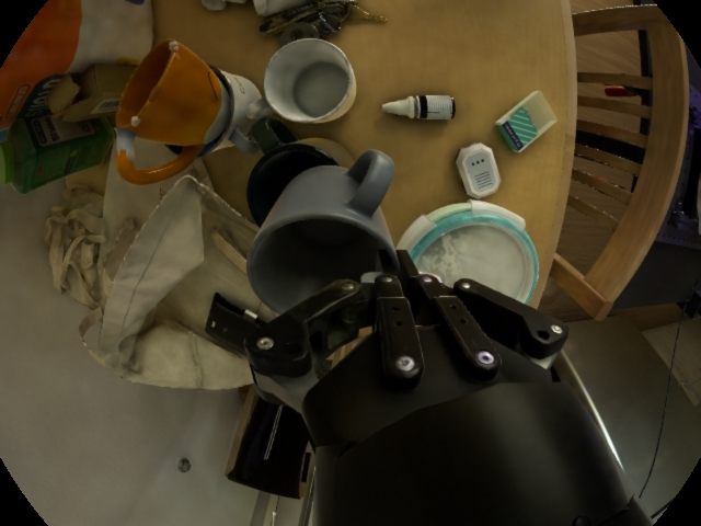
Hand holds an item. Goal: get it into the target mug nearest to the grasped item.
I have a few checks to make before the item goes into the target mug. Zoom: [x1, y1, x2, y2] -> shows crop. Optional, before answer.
[210, 80, 500, 370]
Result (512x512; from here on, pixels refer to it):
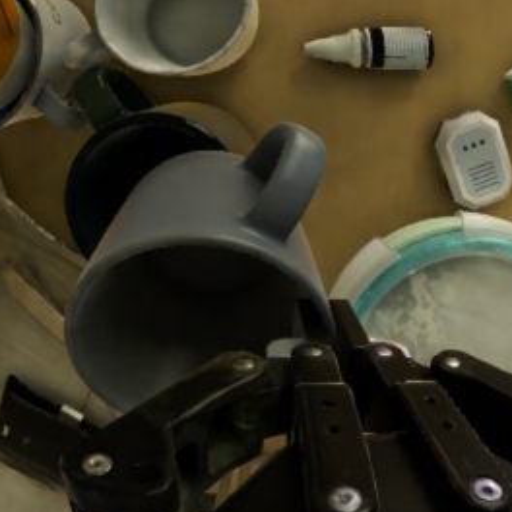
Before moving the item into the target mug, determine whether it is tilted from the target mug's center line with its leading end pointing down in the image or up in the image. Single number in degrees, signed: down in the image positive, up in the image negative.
-12.6
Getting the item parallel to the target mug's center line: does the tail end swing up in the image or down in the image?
Up
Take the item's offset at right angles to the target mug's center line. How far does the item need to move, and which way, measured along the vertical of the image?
5 mm toward the top
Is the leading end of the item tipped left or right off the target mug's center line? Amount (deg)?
Left, 5.6°
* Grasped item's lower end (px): x=210, y=226
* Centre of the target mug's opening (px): x=150, y=208
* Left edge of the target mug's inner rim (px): x=70, y=210
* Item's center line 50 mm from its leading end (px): x=204, y=292
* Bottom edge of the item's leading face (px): x=213, y=291
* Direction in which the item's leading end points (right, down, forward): [-0.01, -0.65, 0.76]
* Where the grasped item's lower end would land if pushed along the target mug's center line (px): x=215, y=217
